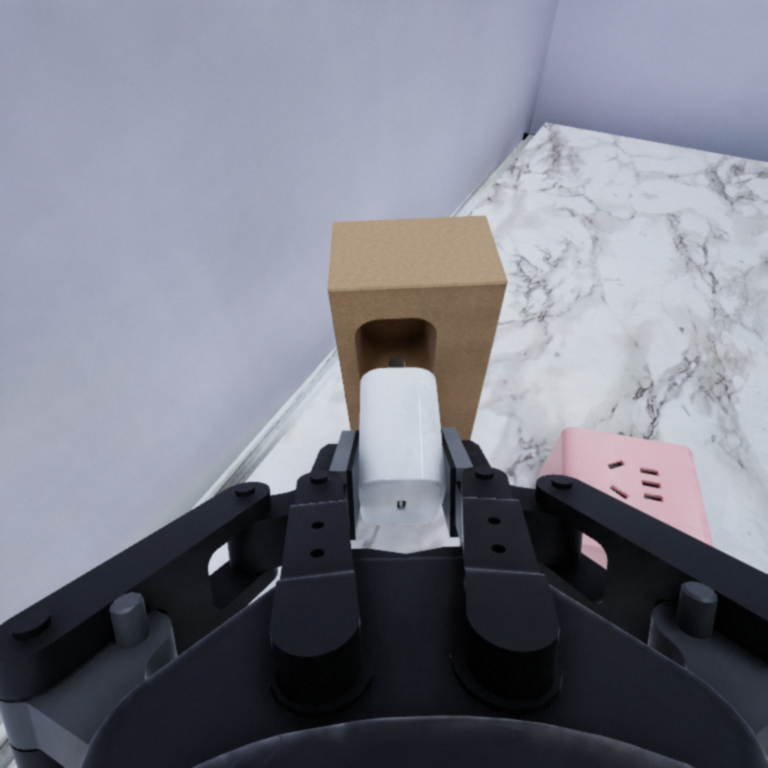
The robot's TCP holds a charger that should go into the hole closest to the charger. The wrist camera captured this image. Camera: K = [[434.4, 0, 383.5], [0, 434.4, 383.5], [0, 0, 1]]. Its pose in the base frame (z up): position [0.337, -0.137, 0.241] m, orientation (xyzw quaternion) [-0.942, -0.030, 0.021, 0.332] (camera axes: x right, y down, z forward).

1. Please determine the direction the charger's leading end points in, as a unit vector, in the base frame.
[-0.08, 0.99, 0.06]
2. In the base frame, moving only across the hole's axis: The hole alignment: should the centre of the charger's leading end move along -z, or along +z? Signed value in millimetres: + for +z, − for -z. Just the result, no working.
+3.1
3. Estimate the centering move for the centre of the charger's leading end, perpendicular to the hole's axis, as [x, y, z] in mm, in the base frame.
[-0.1, 0.0, 3.1]
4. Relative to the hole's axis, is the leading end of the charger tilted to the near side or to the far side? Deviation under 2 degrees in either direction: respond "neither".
near side
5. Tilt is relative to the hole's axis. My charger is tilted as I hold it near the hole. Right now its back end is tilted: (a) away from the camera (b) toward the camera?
a
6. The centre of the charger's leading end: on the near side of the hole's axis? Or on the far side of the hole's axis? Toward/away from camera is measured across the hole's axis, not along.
far side
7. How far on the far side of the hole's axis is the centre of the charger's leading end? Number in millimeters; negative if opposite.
+3.1
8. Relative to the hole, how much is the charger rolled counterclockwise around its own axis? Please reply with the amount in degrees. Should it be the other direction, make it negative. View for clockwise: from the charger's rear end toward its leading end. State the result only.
-1
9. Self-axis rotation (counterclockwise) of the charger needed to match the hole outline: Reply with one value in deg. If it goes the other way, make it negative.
+1
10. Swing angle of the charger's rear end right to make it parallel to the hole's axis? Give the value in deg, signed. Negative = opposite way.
+1
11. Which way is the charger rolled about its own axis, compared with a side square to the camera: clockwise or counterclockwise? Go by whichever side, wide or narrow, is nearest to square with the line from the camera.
clockwise
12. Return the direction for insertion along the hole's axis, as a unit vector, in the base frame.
[-0.10, 0.99, 0.00]
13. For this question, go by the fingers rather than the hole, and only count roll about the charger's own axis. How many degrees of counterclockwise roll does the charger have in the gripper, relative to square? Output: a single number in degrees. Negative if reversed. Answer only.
-1
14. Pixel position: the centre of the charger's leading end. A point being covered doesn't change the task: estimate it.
(396, 367)
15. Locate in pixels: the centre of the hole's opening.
(396, 361)
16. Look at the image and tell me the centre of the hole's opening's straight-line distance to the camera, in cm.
17.6 cm
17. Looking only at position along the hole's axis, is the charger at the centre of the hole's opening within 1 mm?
yes
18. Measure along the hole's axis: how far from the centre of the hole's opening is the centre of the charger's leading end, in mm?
0.7 mm
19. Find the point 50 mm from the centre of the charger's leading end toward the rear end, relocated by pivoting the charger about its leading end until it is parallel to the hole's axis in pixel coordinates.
(403, 479)
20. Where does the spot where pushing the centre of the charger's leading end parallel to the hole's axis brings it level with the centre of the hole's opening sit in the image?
(396, 366)
